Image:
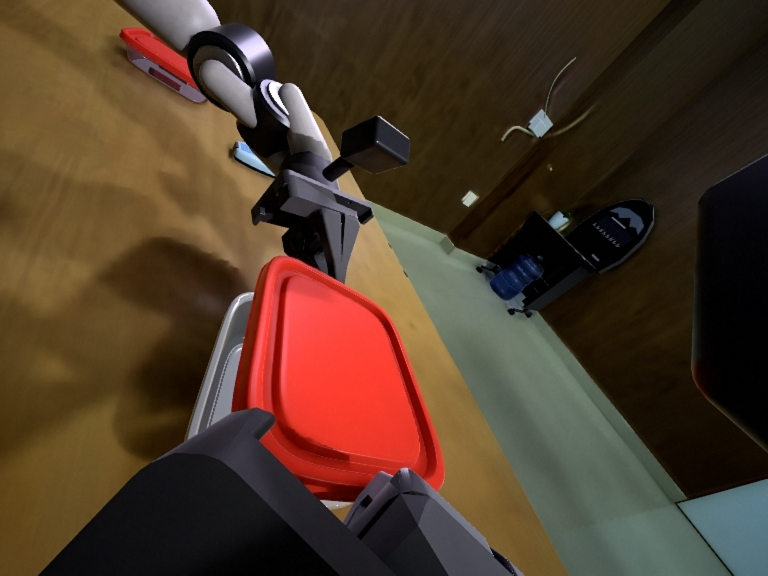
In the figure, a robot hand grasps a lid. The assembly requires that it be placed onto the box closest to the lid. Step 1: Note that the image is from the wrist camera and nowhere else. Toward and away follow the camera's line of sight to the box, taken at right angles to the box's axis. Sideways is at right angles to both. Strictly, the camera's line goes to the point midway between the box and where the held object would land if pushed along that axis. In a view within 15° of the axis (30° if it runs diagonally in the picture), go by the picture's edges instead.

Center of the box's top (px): (298, 381)
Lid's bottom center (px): (342, 358)
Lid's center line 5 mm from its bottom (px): (347, 353)
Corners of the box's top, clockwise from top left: (235, 281), (358, 324), (377, 507), (160, 511)
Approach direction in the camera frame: [-0.60, 0.64, 0.49]
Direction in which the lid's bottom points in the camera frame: [-0.65, 0.68, 0.32]
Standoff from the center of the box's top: 50.8 mm
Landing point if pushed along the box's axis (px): (304, 396)
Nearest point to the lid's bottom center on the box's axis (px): (334, 343)

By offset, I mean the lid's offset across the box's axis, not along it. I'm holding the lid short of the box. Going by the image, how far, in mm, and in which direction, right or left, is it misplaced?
10.2 mm, right

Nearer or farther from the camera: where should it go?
farther

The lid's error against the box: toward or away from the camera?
Toward

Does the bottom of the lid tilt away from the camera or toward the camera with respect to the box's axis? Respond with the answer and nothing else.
Toward

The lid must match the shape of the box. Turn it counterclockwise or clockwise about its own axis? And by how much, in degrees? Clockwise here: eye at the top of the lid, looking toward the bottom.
1° counterclockwise

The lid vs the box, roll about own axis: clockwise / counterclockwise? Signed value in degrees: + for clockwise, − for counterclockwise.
1

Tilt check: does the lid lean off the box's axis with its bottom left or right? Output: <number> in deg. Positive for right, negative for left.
0

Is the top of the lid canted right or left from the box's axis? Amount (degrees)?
0°
